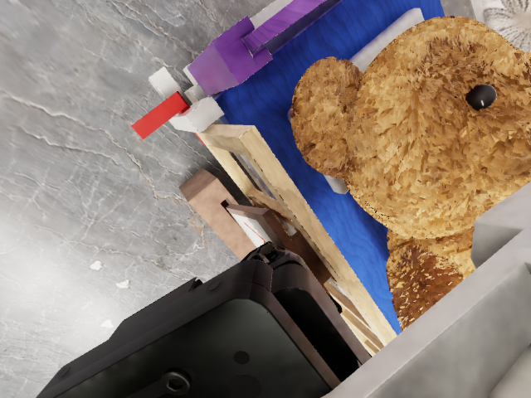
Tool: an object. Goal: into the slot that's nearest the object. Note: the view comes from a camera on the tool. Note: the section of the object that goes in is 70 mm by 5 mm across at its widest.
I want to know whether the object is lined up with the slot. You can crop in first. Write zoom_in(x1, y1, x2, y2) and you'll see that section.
zoom_in(170, 180, 300, 310)
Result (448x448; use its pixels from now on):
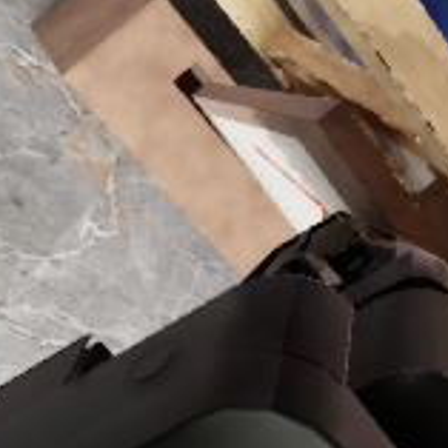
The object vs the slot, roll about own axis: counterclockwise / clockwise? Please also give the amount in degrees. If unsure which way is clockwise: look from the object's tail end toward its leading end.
4° clockwise
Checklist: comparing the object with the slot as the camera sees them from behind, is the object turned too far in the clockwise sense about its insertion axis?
Yes
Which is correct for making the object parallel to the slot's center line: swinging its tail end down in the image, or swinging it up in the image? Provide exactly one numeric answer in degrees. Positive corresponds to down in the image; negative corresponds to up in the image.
12
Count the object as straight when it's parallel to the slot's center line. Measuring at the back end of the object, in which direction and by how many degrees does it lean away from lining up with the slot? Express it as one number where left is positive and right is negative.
+2°
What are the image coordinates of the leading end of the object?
[293, 212]
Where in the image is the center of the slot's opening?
[275, 179]
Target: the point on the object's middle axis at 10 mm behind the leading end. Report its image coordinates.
[307, 219]
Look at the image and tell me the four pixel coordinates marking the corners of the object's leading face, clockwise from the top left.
[192, 96], [210, 82], [388, 320], [372, 335]
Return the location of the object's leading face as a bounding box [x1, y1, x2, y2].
[192, 82, 388, 335]
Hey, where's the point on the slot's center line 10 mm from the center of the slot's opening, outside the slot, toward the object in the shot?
[289, 193]
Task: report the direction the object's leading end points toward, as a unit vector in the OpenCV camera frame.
[-0.33, -0.02, 0.94]
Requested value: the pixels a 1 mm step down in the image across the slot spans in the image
3.9
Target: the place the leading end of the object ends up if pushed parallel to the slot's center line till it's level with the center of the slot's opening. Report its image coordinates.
[262, 181]
